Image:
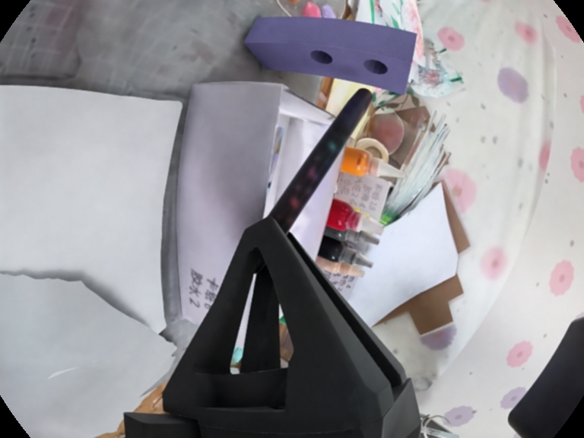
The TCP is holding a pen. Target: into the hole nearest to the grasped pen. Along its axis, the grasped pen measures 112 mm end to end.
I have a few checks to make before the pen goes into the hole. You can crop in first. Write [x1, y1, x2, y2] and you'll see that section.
[300, 30, 430, 160]
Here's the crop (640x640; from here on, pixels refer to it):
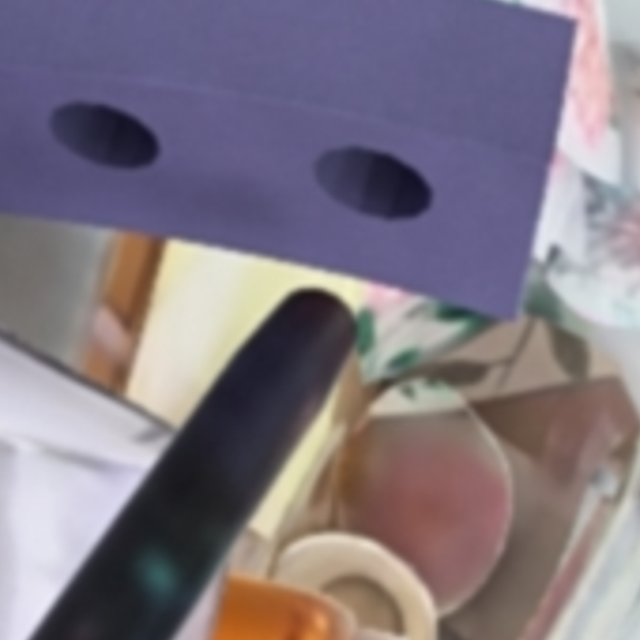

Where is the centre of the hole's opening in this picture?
x=372, y=184

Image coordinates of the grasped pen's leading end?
x=328, y=308

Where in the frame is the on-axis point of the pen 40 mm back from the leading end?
x=156, y=558

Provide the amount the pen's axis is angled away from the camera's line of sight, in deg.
48°

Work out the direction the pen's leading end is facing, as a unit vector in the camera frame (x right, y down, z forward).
[0.55, -0.83, 0.10]

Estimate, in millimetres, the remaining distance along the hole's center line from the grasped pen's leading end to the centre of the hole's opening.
17 mm

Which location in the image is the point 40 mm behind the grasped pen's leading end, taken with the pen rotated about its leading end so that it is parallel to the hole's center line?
x=228, y=627

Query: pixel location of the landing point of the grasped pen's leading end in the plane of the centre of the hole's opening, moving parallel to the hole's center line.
x=361, y=197

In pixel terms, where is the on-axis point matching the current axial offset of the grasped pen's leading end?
x=340, y=297

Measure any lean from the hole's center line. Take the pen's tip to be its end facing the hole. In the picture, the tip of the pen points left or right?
right

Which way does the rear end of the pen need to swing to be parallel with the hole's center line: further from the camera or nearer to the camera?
further

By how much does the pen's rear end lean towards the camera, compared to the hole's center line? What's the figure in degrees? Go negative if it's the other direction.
15

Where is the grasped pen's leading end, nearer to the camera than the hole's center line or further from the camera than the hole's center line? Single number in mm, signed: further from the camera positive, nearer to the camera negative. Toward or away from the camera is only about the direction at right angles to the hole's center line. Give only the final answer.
4
